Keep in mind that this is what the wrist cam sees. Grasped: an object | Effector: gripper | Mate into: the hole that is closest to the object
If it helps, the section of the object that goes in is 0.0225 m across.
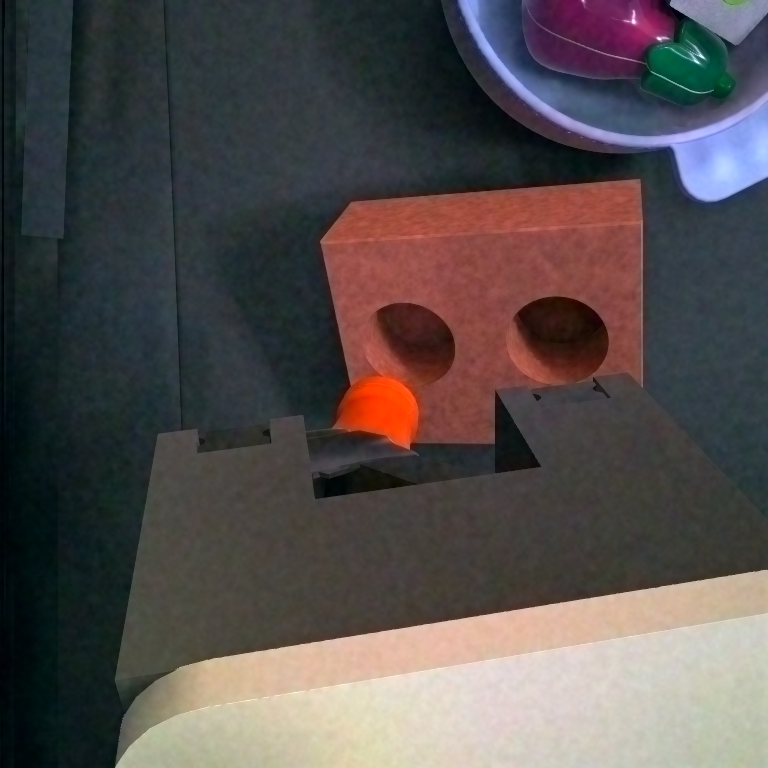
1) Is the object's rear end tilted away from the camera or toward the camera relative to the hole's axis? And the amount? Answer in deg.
toward, 6.3 degrees

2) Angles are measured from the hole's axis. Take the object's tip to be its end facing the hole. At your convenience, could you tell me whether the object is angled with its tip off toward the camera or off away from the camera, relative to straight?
Away

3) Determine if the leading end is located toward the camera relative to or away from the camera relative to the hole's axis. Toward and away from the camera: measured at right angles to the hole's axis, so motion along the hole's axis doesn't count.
toward

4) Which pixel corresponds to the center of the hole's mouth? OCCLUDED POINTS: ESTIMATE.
[408, 345]

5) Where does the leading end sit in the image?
[380, 409]

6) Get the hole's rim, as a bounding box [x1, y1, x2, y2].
[362, 302, 455, 386]

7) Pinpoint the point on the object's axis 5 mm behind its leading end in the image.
[377, 419]

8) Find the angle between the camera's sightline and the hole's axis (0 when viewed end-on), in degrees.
32.0 degrees

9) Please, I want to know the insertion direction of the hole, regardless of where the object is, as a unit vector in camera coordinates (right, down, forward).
[0.24, -0.52, 0.82]

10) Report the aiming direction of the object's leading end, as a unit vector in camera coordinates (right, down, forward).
[0.15, -0.46, 0.88]

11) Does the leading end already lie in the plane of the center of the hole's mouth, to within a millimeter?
no

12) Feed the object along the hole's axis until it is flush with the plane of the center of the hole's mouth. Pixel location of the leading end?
[410, 341]

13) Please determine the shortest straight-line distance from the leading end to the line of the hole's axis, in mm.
1.8 mm
